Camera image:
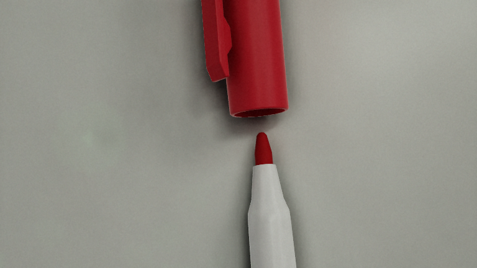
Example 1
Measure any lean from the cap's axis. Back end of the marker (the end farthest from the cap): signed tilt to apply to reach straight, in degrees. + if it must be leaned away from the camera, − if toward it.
7°

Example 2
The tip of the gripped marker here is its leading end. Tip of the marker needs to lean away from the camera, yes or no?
No

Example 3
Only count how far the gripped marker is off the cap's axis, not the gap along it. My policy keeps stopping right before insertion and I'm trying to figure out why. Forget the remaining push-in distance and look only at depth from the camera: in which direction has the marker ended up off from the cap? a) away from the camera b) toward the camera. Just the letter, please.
a

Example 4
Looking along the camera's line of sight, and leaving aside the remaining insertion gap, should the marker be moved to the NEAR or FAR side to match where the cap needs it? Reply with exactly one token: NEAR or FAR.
NEAR

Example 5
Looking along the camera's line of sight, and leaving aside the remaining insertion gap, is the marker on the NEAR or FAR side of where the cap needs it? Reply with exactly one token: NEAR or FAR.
FAR
